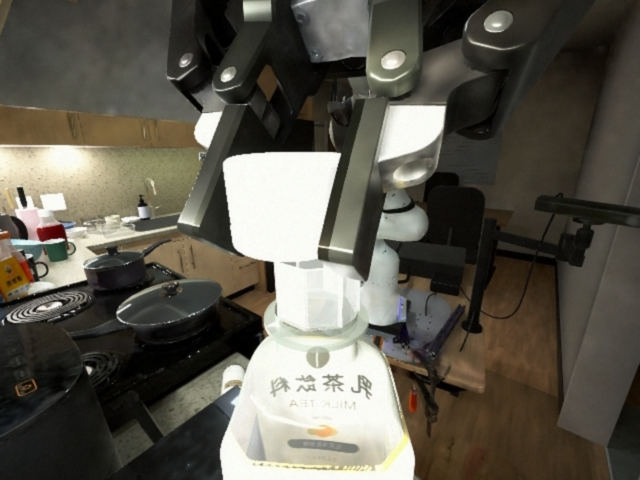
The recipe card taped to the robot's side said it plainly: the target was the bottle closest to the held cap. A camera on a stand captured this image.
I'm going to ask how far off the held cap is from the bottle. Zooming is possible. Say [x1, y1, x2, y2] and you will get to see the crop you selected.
[160, 130, 420, 390]
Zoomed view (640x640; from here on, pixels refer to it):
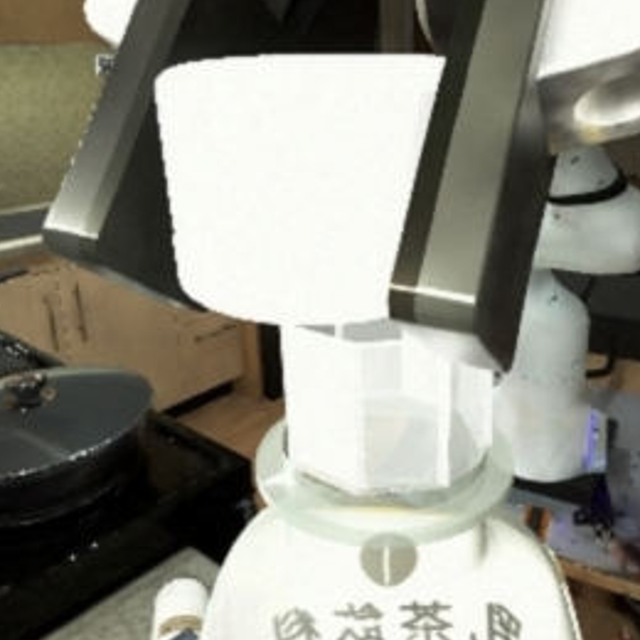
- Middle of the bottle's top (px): [383, 303]
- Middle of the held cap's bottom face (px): [327, 266]
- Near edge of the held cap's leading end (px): [323, 337]
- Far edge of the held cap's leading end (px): [330, 218]
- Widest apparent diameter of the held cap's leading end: 289 px
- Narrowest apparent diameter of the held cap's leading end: 116 px
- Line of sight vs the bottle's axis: 70 deg
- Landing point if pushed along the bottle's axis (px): [329, 317]
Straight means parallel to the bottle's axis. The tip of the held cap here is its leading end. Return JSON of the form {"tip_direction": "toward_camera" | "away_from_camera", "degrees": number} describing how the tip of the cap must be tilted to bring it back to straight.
{"tip_direction": "toward_camera", "degrees": 7}
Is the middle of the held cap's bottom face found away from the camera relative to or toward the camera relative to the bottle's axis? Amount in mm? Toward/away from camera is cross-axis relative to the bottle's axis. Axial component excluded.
3.8 mm toward
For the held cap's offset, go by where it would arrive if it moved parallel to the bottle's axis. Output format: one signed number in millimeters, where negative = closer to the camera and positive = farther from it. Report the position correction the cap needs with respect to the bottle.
3.8
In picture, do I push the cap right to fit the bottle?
Yes
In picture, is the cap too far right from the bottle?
No
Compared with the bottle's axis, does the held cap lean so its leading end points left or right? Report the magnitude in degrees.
1 deg right
